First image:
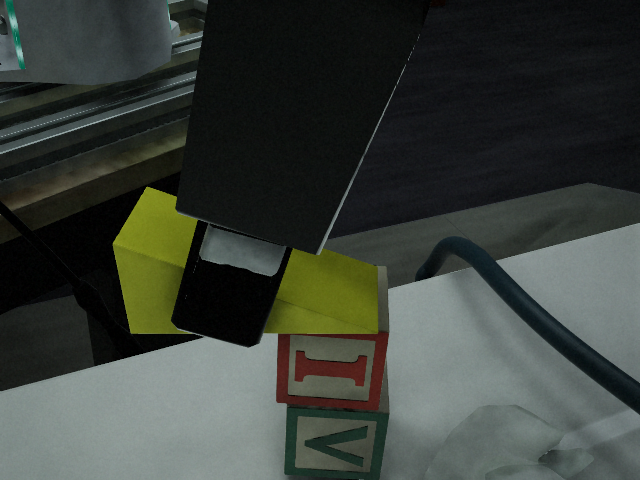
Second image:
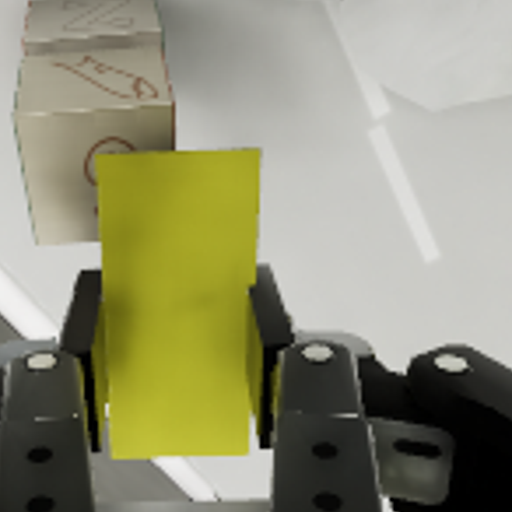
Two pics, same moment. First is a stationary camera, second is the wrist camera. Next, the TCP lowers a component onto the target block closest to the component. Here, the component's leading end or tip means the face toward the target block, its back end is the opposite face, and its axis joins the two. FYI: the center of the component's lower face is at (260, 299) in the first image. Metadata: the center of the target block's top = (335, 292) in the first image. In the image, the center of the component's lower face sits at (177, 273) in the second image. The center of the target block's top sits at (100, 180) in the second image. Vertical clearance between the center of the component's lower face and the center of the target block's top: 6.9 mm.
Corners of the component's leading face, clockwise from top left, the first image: (160, 269), (378, 267), (378, 334), (129, 334)
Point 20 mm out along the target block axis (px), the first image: (341, 233)
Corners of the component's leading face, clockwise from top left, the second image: (94, 152), (261, 147), (239, 364), (114, 368)
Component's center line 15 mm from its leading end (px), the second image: (180, 326)
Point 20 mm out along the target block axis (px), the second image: (103, 236)
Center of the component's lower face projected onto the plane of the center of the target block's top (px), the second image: (174, 254)
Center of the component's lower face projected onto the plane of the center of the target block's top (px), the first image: (260, 319)
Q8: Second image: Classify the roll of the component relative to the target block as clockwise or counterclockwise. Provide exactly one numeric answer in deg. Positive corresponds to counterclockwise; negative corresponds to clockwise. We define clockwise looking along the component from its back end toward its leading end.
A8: -1.2
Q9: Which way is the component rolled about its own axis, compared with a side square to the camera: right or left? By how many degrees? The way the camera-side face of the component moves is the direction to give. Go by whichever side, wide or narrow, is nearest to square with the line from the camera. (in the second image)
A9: Right, 2.7°
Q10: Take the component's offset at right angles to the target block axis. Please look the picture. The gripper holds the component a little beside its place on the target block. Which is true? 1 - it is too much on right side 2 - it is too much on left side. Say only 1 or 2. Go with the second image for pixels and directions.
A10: 1
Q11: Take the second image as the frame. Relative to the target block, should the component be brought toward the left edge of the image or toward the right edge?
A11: It should be brought toward the left edge.
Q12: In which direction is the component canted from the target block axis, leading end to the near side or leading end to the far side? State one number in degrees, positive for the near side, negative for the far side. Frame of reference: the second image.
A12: 6.3
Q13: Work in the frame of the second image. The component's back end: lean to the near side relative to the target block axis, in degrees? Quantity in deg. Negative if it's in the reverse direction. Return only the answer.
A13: -6.3
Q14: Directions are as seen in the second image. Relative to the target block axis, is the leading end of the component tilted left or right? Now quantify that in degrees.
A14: Right, 3.8°
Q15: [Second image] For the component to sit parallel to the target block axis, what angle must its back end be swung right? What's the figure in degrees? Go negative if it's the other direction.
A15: 3.8
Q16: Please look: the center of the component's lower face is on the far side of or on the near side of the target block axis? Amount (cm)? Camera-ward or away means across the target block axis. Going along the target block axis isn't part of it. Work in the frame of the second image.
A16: Far side, 2.01 cm
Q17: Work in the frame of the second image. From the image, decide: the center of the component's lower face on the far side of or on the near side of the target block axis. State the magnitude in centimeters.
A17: Far side, 2.01 cm
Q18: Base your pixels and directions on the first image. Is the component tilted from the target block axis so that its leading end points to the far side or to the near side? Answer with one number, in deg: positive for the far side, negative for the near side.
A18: -3.9
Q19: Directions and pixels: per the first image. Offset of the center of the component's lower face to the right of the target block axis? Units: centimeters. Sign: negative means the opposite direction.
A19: -2.01
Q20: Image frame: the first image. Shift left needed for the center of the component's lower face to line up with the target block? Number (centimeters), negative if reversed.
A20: -2.01
